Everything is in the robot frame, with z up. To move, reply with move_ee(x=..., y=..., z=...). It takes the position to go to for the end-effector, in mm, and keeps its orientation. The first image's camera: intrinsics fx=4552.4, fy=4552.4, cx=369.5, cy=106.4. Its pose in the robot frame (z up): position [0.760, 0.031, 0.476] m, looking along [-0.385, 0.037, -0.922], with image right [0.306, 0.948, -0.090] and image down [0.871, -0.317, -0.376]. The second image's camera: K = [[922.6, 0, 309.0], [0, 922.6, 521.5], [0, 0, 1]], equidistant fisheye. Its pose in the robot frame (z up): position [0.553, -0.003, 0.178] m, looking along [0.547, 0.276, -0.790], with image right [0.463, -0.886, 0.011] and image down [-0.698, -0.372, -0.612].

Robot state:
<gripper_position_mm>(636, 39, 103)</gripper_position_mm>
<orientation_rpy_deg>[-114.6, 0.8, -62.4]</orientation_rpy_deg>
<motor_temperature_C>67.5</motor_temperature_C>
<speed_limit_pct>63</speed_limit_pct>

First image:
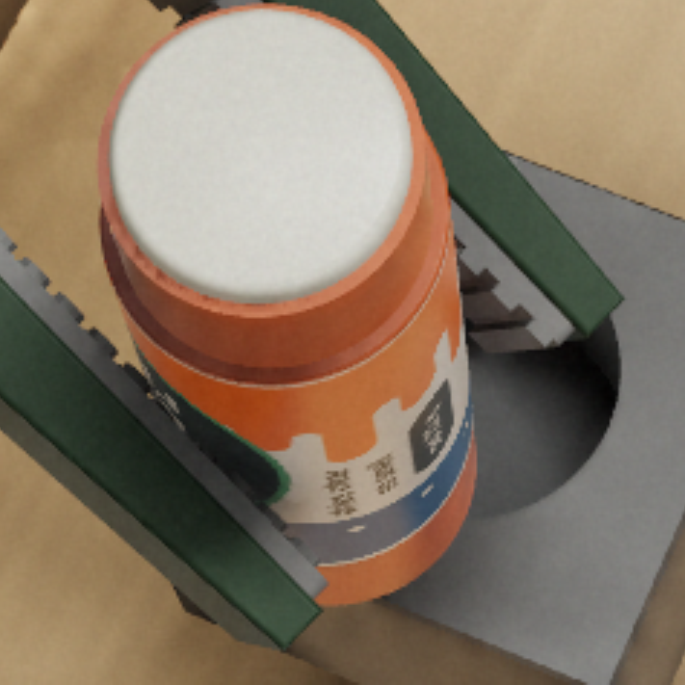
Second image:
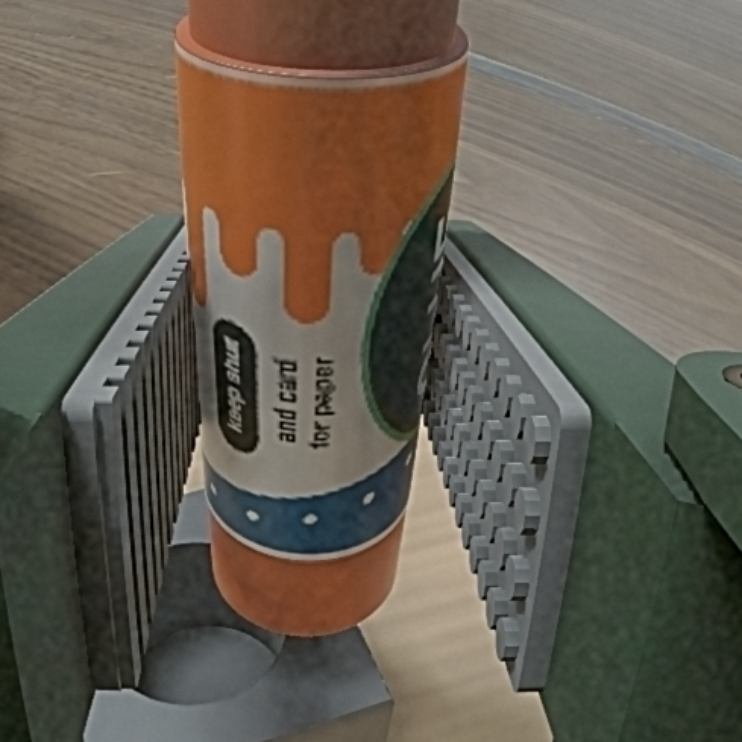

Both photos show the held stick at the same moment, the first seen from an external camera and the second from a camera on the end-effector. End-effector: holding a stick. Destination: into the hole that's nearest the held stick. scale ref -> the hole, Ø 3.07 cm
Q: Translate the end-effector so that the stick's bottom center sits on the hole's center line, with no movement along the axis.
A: move_ee(x=626, y=54, z=103)
